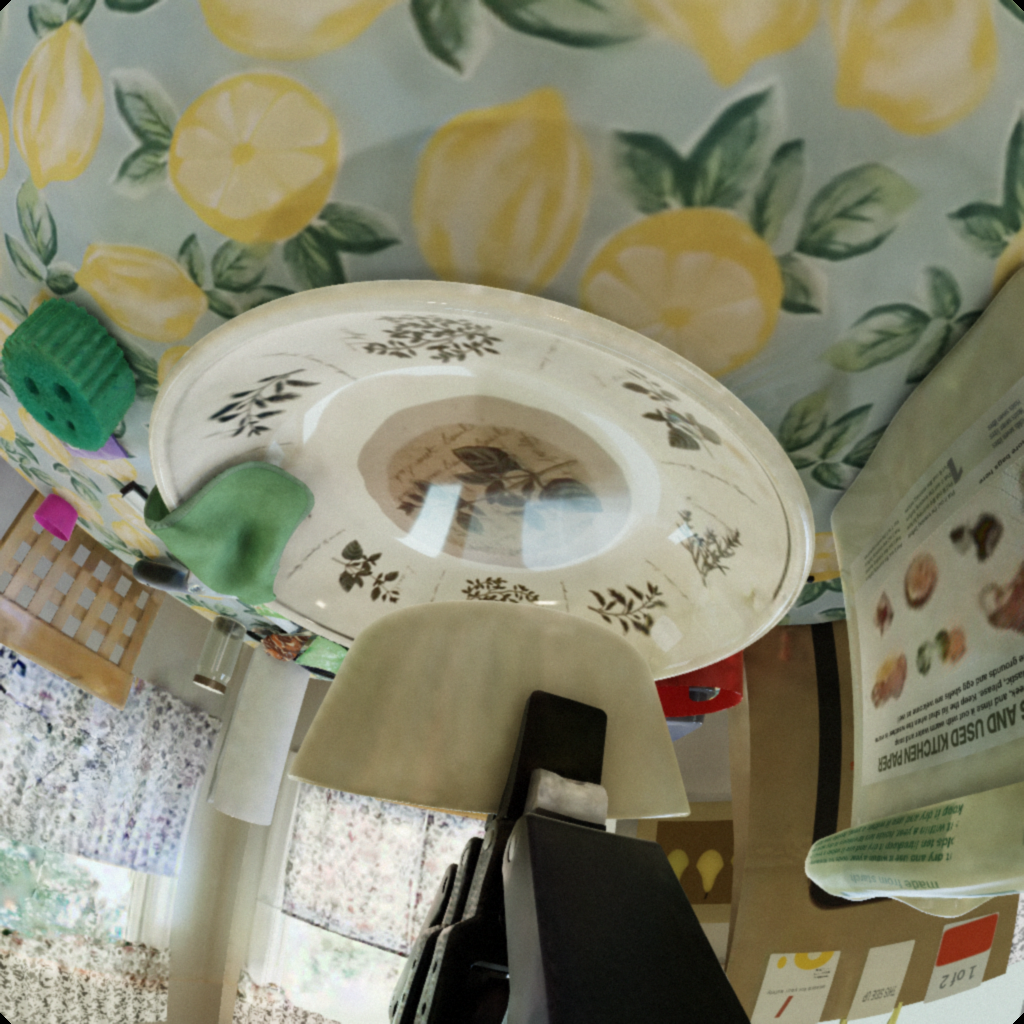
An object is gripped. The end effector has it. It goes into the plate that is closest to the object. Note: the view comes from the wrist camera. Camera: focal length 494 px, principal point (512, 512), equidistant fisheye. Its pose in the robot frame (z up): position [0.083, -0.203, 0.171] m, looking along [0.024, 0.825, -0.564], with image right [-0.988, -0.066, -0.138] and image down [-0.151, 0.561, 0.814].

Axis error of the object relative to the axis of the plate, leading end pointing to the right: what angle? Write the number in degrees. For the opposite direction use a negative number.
-3
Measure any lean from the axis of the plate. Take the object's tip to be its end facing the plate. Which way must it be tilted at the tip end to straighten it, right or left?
right
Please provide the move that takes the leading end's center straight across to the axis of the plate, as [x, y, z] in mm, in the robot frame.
[27.2, 30.5, 0.0]
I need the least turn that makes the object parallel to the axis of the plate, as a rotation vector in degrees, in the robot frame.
[-1, 3, 0]
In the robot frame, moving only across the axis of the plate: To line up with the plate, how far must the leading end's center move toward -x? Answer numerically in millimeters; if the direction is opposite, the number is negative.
-27.2
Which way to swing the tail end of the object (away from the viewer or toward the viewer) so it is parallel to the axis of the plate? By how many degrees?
1° away
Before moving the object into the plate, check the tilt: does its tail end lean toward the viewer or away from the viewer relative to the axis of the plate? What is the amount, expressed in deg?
1° toward
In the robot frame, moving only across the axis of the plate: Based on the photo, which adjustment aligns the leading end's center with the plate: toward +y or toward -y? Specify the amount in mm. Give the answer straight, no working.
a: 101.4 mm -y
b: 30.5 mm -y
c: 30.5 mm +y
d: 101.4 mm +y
c
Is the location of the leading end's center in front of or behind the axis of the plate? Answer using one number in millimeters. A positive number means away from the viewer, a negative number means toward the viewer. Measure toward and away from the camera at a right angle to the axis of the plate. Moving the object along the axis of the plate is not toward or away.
-32.2
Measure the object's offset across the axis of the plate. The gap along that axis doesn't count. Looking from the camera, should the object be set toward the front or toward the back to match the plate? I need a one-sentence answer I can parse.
It should be set toward the back.
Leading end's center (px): (502, 650)
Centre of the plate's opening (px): (455, 594)
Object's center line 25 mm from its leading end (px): (496, 709)
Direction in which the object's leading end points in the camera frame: [0.08, -0.81, 0.58]
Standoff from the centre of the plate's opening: 35.5 mm
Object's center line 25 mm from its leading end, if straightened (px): (493, 709)
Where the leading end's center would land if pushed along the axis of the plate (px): (514, 575)
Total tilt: 3°
